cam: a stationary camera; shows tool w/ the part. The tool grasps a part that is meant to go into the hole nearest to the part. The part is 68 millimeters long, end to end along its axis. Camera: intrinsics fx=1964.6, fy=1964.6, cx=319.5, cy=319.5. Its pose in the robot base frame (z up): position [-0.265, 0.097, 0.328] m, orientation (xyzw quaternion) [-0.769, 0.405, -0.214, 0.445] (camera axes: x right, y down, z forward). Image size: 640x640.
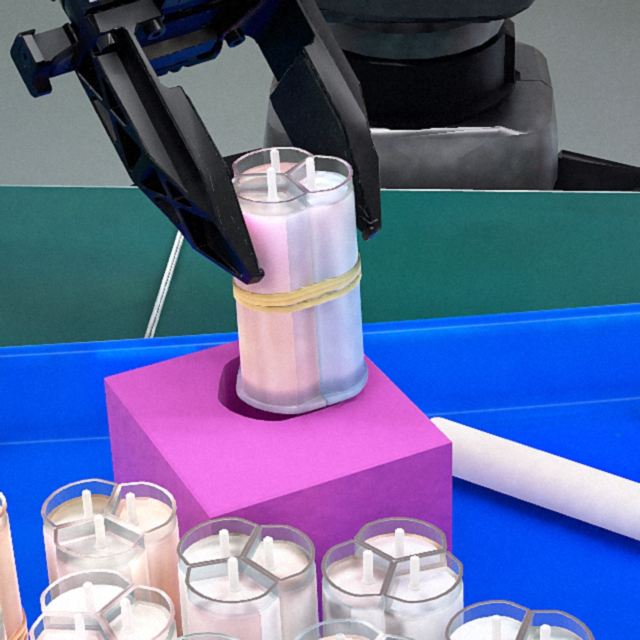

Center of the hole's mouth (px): (282, 382)
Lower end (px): (299, 377)
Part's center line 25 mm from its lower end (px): (294, 300)
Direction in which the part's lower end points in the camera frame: [0.05, 0.86, 0.50]
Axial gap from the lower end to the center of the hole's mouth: 0.8 mm

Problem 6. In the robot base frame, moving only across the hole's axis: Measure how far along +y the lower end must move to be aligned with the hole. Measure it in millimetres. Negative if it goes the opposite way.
3.3

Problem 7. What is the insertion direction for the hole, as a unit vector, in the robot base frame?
[0.00, 0.00, -1.00]

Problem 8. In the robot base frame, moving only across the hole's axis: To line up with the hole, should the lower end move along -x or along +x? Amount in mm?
3.8 mm -x

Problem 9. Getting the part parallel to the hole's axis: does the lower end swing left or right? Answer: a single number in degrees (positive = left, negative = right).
1

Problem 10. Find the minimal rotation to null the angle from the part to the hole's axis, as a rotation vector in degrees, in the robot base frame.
[1, 0, 0]

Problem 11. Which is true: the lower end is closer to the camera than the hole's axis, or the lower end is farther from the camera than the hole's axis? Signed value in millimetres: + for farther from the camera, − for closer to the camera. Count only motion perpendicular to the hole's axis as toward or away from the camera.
1.0

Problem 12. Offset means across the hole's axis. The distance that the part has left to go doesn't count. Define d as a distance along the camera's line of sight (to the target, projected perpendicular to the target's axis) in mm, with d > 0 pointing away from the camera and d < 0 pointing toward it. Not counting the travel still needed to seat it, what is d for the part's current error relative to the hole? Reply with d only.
1.0
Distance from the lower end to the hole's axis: 5.1 mm
